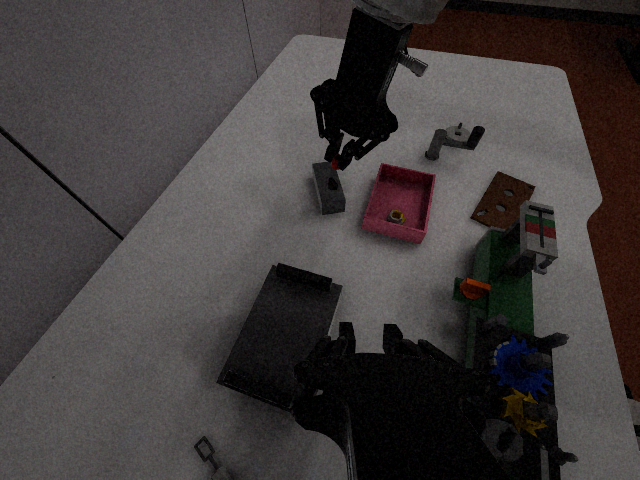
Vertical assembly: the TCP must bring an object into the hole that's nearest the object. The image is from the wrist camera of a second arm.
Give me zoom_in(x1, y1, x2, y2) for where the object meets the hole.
zoom_in(290, 120, 390, 220)
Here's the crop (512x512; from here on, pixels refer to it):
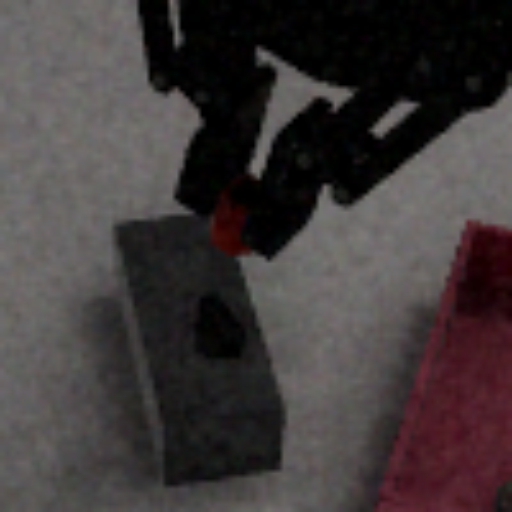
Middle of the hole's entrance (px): (216, 326)
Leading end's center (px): (231, 220)
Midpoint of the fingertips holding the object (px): (239, 217)
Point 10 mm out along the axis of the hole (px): (217, 297)
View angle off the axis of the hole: 44 degrees
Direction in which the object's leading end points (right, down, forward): [-0.13, 0.44, 0.89]
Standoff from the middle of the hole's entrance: 33.2 mm
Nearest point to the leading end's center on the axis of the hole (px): (220, 226)
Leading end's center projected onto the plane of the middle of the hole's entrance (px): (226, 320)
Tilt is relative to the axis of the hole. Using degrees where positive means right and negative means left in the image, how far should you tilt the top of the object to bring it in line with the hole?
-8°
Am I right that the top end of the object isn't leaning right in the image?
No
